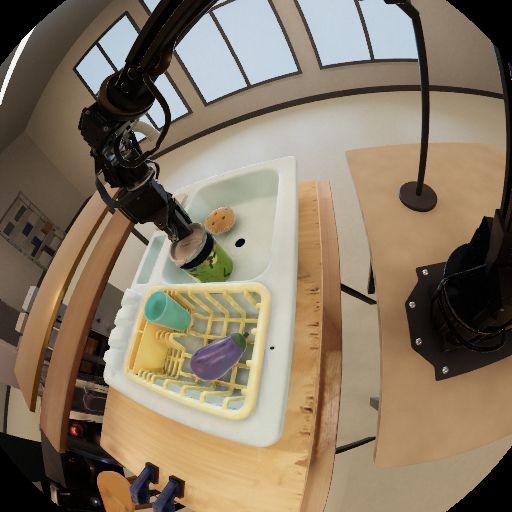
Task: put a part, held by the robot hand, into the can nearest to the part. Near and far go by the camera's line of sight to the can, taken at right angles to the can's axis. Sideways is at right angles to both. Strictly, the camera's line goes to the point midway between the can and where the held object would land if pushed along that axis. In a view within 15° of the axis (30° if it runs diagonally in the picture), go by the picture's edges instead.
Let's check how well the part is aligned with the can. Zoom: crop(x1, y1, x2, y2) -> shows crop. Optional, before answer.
crop(130, 190, 230, 290)
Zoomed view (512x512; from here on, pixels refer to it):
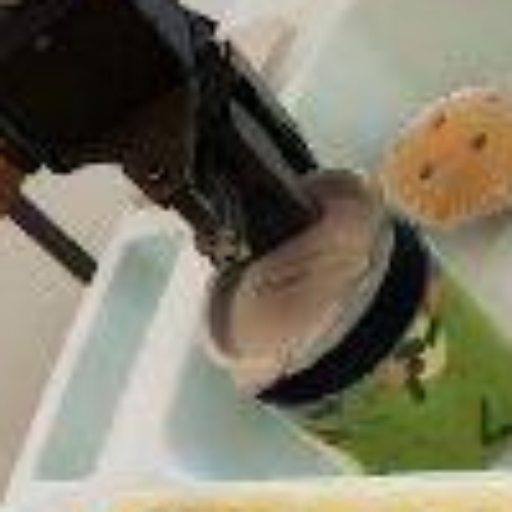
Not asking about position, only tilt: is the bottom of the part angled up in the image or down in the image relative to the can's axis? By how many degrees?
3° up
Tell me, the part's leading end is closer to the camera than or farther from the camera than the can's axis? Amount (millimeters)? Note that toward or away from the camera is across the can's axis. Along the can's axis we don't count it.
Hard to tell from this view: probably between 0 mm and 11 mm farther. I'd look again from closer, or from another side.
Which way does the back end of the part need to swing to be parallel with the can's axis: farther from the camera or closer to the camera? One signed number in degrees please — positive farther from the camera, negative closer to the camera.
-1
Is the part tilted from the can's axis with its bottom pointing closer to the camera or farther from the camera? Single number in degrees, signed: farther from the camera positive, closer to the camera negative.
-1
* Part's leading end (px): [306, 284]
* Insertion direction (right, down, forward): [0.38, 0.54, 0.75]
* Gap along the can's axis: 6 mm
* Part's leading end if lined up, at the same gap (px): [318, 294]
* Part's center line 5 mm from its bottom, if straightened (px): [295, 273]
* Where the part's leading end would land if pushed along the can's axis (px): [319, 297]
